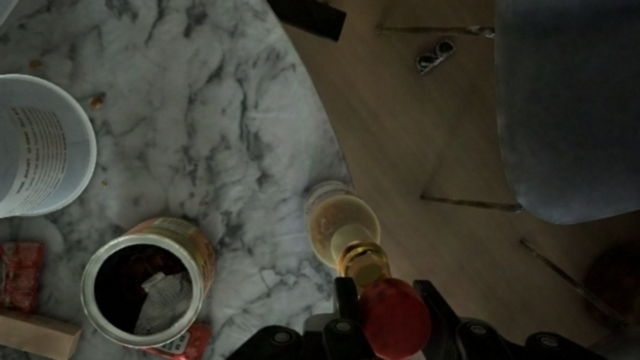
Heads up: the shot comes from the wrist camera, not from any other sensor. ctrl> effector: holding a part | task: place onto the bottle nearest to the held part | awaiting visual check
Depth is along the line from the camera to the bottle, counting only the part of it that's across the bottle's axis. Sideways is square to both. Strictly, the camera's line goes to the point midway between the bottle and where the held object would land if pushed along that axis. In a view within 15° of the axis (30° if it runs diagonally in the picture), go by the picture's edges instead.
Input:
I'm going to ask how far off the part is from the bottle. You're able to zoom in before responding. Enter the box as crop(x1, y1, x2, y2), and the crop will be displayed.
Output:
crop(310, 220, 450, 360)
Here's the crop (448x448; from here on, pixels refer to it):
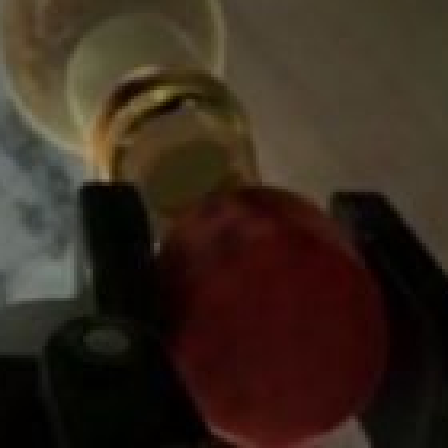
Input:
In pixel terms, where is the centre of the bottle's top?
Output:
x=199, y=193
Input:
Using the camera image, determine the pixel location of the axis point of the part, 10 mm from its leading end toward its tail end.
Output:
x=274, y=328
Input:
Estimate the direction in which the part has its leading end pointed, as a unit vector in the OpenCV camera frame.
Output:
[-0.07, -0.14, 0.99]
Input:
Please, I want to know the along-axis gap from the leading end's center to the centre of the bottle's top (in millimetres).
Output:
32.9 mm
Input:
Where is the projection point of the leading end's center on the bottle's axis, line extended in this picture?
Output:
x=258, y=297
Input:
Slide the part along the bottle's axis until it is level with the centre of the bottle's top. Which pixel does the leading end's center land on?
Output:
x=193, y=183
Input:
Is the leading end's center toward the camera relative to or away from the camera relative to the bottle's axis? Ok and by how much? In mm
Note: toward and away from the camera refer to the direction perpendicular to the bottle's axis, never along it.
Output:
toward, 1.8 mm
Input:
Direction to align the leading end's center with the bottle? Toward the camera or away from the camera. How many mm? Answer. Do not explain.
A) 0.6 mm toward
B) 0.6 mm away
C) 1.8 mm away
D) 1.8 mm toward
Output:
C
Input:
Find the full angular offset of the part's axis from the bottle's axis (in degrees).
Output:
1°
